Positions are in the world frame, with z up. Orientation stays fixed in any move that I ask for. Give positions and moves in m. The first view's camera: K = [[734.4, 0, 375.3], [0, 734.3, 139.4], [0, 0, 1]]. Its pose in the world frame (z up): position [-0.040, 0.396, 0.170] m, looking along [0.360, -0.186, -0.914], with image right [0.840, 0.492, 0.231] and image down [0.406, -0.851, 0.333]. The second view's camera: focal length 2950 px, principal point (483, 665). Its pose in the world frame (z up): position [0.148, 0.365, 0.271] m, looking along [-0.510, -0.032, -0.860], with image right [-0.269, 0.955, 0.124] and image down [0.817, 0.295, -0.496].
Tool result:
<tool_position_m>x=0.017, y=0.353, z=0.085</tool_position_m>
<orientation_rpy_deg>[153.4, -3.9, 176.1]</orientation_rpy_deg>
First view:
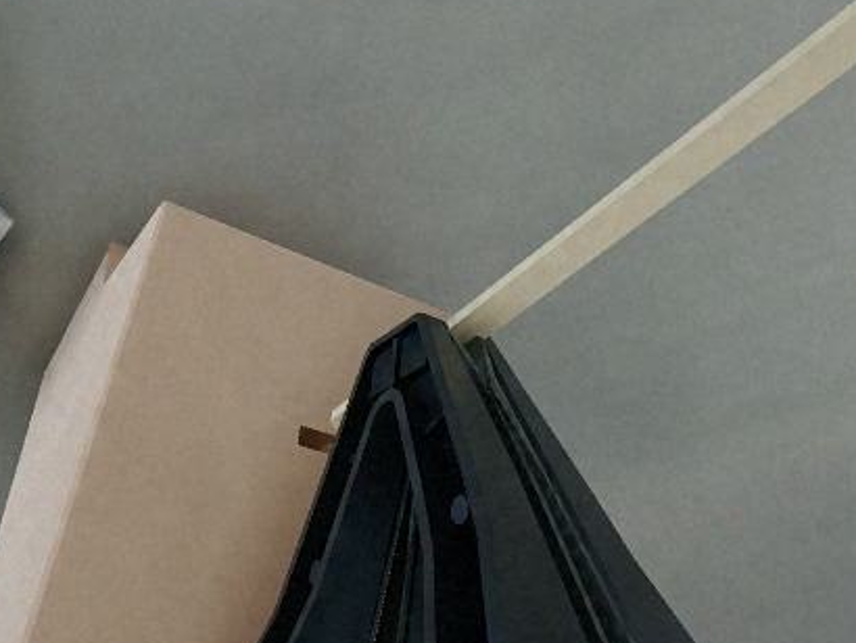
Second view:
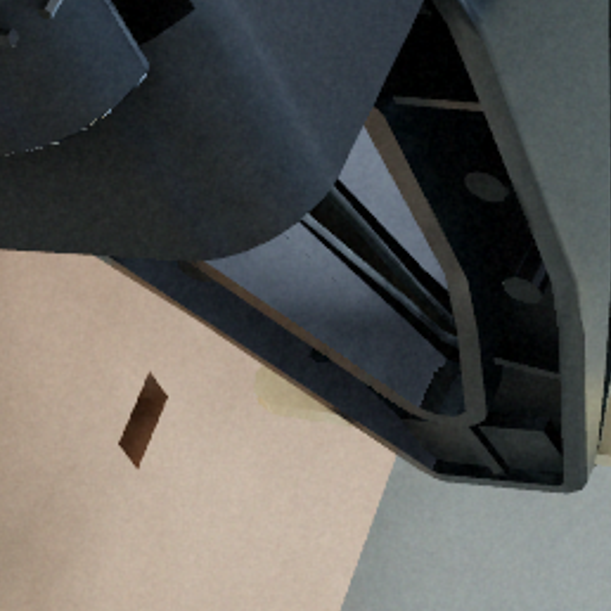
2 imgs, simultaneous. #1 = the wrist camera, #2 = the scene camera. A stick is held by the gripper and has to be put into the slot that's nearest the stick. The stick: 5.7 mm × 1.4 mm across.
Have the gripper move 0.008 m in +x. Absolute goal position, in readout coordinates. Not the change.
x=0.025, y=0.353, z=0.085

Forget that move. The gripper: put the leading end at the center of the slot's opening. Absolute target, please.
x=0.019, y=0.344, z=0.078
